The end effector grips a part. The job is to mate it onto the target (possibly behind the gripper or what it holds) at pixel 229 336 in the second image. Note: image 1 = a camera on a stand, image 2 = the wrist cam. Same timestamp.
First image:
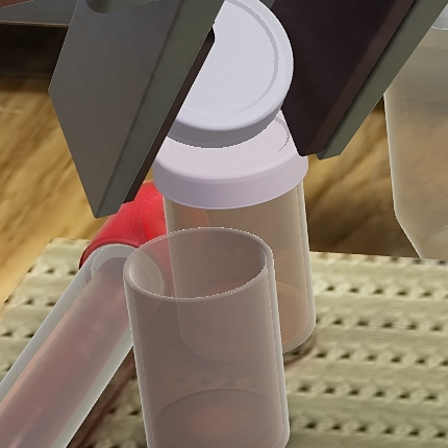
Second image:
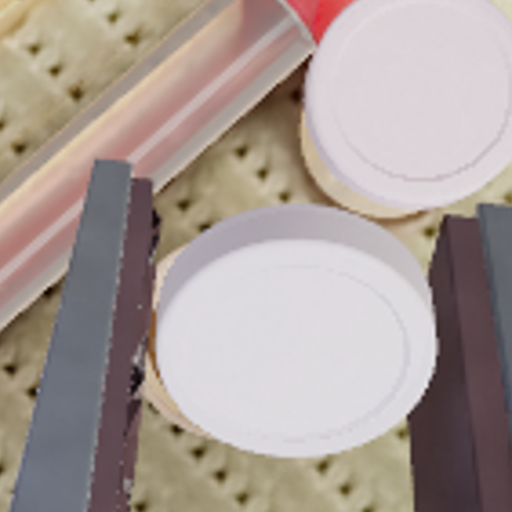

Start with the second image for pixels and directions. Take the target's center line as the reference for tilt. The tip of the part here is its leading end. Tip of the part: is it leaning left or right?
Right.
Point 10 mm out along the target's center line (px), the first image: (190, 200)
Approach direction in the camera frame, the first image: [0.10, 0.87, 0.48]
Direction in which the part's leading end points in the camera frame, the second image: [0.06, -0.59, 0.81]

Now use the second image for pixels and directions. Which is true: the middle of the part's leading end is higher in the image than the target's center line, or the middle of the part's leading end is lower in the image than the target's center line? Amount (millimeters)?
Higher, 1 mm

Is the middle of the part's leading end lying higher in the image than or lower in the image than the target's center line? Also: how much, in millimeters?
Higher, 1 mm
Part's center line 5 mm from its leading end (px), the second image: (295, 352)
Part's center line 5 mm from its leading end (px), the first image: (210, 55)
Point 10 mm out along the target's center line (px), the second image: (231, 335)
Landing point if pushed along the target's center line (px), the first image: (222, 247)

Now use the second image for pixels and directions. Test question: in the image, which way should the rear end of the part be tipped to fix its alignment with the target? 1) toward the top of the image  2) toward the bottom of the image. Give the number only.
1

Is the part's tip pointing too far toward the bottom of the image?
No
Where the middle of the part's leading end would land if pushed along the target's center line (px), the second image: (277, 322)
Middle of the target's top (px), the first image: (197, 262)
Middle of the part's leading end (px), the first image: (202, 72)
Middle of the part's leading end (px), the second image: (294, 315)
